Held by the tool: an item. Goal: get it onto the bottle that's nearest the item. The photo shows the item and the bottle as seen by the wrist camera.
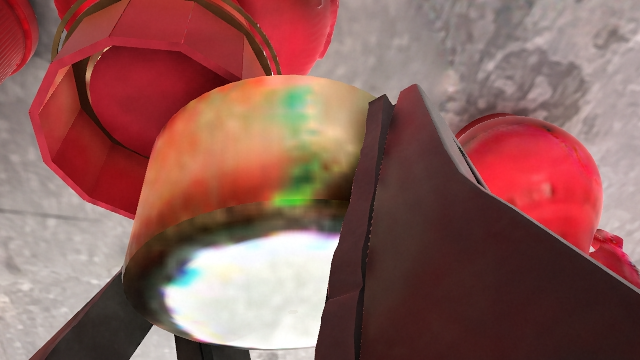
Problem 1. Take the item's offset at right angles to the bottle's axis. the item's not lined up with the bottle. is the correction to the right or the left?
to the left
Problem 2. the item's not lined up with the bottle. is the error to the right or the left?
to the right
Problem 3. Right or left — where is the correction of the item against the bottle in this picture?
Left
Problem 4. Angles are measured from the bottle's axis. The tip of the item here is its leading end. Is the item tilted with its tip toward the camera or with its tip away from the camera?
It's tilted 9.7° with its tip toward the camera.
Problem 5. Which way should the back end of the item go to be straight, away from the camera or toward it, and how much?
Toward the camera, 9.7 degrees.
